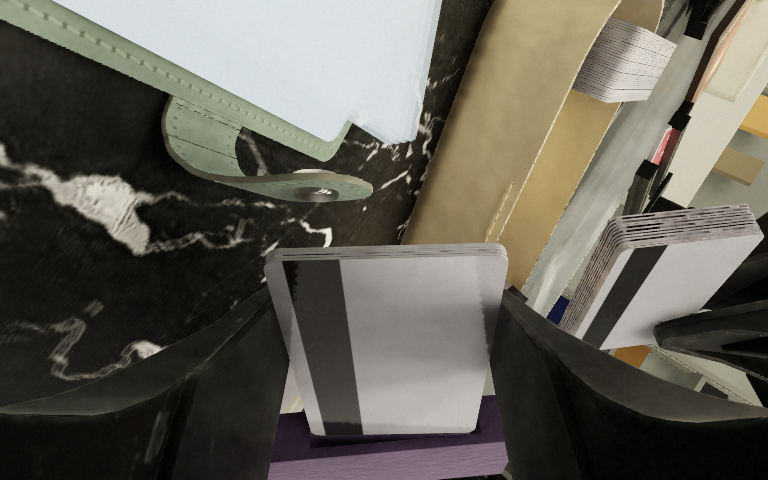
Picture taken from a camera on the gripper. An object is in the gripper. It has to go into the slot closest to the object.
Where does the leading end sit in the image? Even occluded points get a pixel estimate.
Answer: x=393, y=428
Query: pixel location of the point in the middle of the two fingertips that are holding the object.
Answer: x=386, y=279
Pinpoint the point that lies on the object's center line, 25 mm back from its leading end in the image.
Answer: x=391, y=390
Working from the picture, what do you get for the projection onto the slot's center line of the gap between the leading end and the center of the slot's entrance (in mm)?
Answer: 1.5
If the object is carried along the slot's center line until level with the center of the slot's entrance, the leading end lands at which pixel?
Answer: x=393, y=429
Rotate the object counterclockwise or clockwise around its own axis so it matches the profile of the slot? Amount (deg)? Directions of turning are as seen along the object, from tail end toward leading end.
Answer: 4° counterclockwise
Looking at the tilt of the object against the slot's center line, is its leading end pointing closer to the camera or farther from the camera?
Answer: Closer
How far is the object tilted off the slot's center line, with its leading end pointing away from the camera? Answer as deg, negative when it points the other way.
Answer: -7
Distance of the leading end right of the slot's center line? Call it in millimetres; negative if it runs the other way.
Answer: -0.6
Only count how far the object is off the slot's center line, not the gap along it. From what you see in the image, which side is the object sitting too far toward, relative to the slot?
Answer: The left
